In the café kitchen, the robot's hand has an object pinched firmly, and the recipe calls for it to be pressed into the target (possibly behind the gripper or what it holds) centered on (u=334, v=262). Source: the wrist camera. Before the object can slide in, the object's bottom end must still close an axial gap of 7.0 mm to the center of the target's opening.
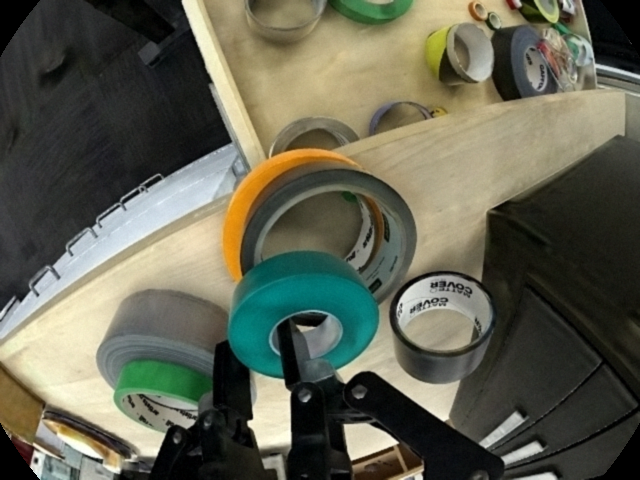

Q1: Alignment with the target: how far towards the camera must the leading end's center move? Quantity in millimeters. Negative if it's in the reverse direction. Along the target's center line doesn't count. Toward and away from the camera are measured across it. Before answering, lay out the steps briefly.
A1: Leading end at (300, 310), target at (334, 262)
Gap along the axis ≈ 7.0 mm
Pushed straight in, it lands at (298, 302)
Its miss has a component of 26.3 px farther from the camera
Scale that way ≈ 1.47 px/mm
Offset = 26.3 / 1.47 = 17.9 mm
Answer: +17.9
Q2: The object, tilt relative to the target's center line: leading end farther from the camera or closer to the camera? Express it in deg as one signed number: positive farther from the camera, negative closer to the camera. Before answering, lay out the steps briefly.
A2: Leading end at (300, 310)
10 mm back along its center line: (303, 323)
If it were straight, that would be at (303, 324)
The difference has a component of 0.5 px closer to the camera
At about 1.36 px/mm, that's 0.5 / 1.36 = 0.4 mm
Its tail end leans asin(0.4 / 10) = 2° that way, so its leading end points farther from the camera
Answer: +2
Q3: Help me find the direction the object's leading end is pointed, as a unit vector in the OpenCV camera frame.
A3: [-0.21, -0.43, 0.88]
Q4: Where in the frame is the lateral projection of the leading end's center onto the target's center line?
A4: (338, 269)
